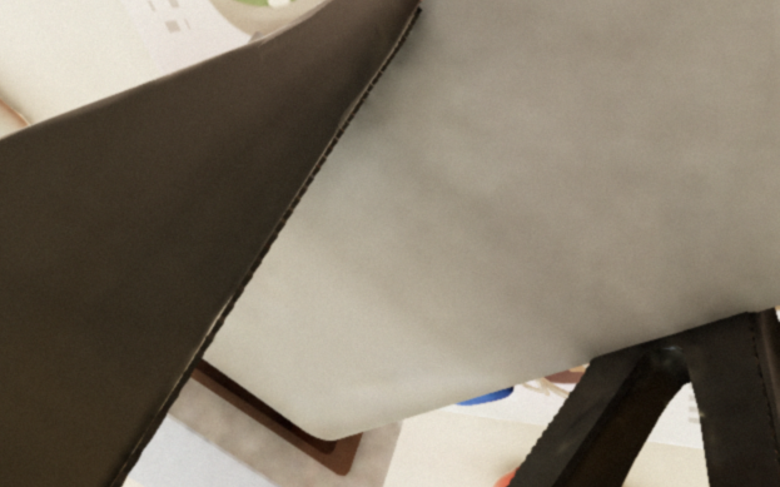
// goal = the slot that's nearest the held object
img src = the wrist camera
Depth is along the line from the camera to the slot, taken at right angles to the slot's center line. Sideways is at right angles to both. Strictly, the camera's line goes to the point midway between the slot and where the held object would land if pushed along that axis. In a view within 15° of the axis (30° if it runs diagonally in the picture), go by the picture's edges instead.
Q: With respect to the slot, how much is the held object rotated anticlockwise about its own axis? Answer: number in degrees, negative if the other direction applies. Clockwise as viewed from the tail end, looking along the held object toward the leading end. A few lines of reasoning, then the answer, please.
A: Across its leading end, its midline runs from [151, 267] to [334, 401]
Matched to the slot, that would run from [148, 271] to [335, 397]
So it's rolled about 2° clockwise
Answer: -2
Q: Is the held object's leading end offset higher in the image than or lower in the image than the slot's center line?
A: higher
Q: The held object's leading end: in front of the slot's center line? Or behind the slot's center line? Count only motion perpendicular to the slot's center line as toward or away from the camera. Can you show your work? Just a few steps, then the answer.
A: Leading end at [245, 336], slot at [253, 348]
Gap along the axis ≈ 3.4 mm
Pushed straight in, it lands at [238, 341]
Its miss has a component of 9.2 px toward the viewer
Scale that way ≈ 3.94 px/mm
Offset = 9.2 / 3.94 = 2.3 mm
Answer: in front
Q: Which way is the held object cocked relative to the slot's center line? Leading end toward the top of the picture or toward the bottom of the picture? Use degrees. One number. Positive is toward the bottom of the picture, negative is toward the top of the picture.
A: 1
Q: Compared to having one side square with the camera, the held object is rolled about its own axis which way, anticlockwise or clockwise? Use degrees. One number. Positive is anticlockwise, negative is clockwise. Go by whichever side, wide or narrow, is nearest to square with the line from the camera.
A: 25
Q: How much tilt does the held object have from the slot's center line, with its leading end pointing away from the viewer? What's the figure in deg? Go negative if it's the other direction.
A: 1
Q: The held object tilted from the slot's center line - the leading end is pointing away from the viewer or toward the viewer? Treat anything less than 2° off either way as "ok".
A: ok
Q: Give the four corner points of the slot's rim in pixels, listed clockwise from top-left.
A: [175, 238], [362, 373], [330, 458], [123, 319]
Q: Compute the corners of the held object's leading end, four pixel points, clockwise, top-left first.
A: [176, 232], [350, 363], [316, 443], [123, 306]
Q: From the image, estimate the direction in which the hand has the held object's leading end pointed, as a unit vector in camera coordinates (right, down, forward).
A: [-0.50, 0.39, 0.77]
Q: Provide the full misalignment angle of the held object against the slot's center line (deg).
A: 2
